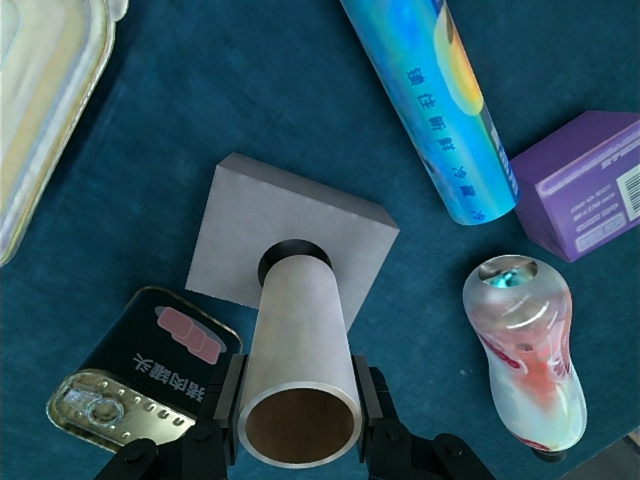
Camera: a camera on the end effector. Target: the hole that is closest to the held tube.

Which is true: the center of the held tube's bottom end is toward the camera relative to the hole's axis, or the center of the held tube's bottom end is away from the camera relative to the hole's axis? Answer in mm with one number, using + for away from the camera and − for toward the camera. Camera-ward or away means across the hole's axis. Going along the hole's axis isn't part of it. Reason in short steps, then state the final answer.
Leading end at (300, 287), hole at (295, 273)
Gap along the axis ≈ 1.8 mm
Pushed straight in, it lands at (300, 286)
Its miss has a component of 12.7 px away from the camera
Scale that way ≈ 1.37 px/mm
Offset = 12.7 / 1.37 = 9.3 mm
Answer: 9.3
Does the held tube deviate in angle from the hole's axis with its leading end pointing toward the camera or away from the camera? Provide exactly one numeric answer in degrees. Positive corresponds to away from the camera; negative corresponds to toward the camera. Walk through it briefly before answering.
If it were straight, the held tube would be seen about 32° from end-on
It's seen about 32° from end-on
Its rear end leans 32 - 32 = 0°
Answer: 0
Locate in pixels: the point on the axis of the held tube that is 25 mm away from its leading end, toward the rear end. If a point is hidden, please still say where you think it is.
(300, 311)
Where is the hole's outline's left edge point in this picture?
(257, 273)
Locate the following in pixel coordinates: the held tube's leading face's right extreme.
(336, 288)
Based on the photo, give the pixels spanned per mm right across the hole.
1.6
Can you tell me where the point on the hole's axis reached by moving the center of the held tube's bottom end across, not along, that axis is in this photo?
(295, 275)
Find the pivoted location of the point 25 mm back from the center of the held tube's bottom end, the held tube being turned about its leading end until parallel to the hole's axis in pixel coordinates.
(300, 311)
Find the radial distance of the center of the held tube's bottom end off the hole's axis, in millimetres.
9.9 mm
